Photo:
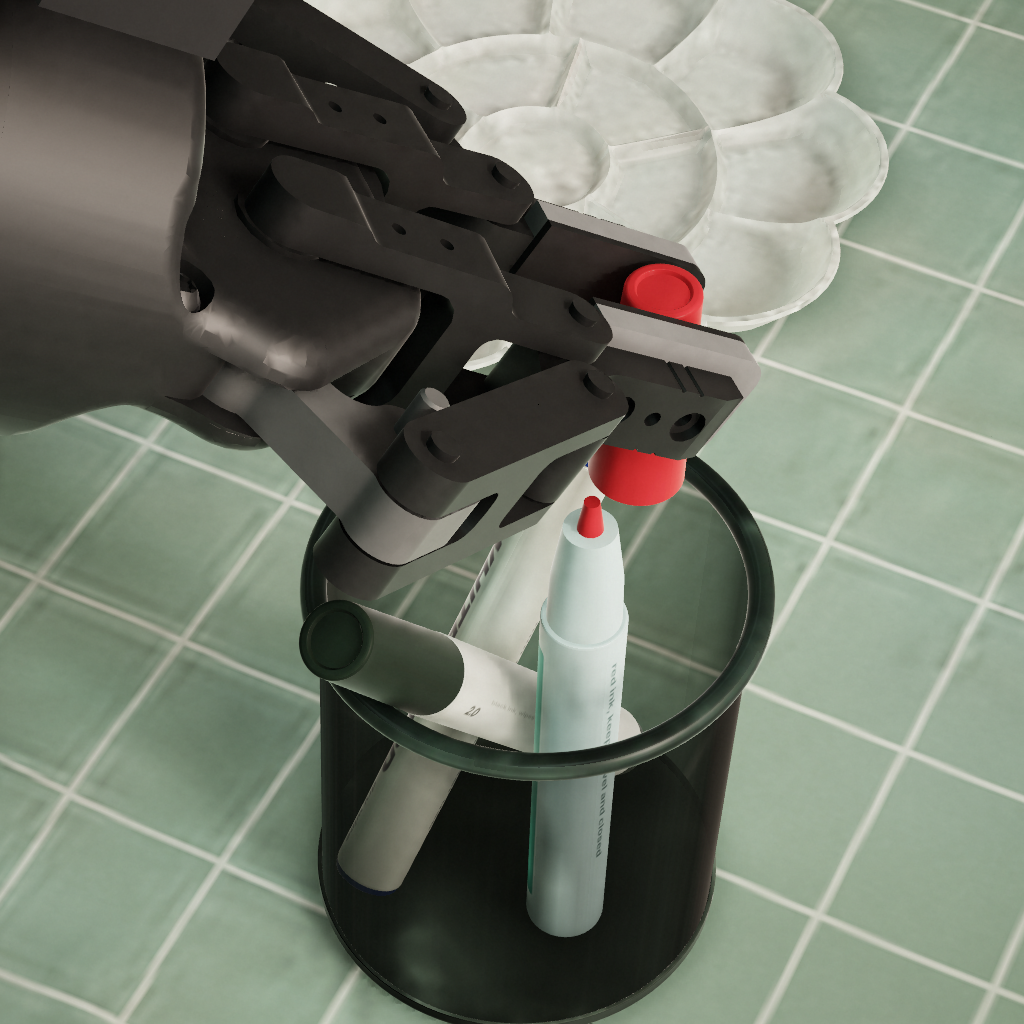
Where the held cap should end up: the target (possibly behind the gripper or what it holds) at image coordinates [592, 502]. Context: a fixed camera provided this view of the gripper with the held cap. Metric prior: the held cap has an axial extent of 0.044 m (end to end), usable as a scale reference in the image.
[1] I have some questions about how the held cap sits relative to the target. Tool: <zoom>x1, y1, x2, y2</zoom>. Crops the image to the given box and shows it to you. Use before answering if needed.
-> <zoom>560, 370, 720, 530</zoom>
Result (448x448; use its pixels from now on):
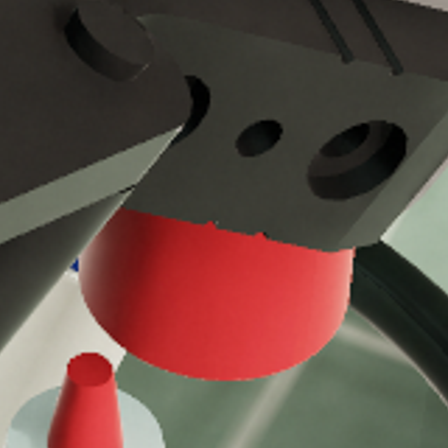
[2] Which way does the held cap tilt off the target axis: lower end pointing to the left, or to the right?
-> Left
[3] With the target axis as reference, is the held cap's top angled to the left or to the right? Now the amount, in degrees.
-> Right, 3°
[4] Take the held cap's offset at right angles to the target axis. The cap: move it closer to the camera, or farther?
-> Closer
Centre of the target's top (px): [90, 370]
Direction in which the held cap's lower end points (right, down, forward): [-0.07, 0.67, 0.74]
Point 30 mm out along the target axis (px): [112, 41]
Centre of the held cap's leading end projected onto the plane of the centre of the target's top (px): [208, 335]
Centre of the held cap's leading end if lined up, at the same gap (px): [93, 316]
